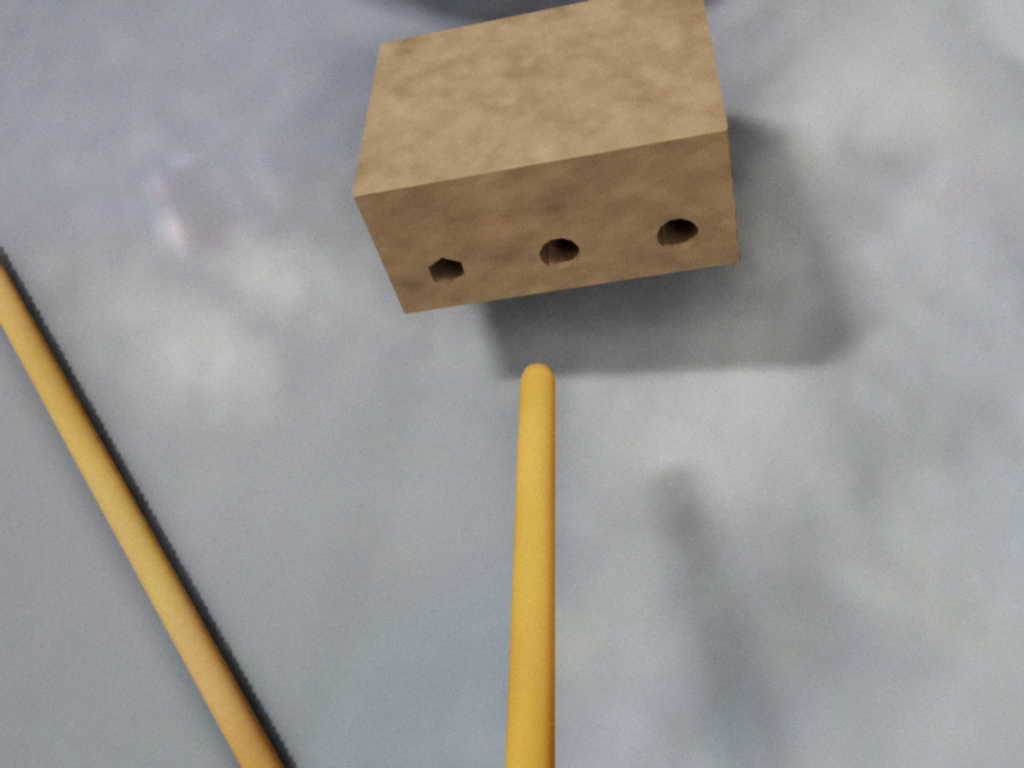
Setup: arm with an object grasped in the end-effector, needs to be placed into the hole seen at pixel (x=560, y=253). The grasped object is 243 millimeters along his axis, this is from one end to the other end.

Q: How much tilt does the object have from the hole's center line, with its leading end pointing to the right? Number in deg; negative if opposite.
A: 0.7
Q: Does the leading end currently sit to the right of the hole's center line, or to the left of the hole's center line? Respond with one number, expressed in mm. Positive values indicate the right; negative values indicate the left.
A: -4
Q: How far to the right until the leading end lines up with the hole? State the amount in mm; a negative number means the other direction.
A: 4
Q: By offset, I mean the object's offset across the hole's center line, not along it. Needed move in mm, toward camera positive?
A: 9 mm
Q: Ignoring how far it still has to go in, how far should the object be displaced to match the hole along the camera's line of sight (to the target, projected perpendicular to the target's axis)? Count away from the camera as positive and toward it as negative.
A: -9 mm
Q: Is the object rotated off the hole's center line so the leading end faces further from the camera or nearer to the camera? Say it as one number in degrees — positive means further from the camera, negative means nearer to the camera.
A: -1.5
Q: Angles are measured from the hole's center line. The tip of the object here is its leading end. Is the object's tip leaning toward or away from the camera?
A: It's leaning toward the camera.
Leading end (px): (537, 372)
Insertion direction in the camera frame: [0.02, -0.75, 0.66]
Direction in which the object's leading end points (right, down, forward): [0.03, -0.77, 0.64]
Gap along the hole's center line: 23 mm
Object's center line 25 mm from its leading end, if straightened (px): (537, 481)
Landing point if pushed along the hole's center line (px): (538, 286)
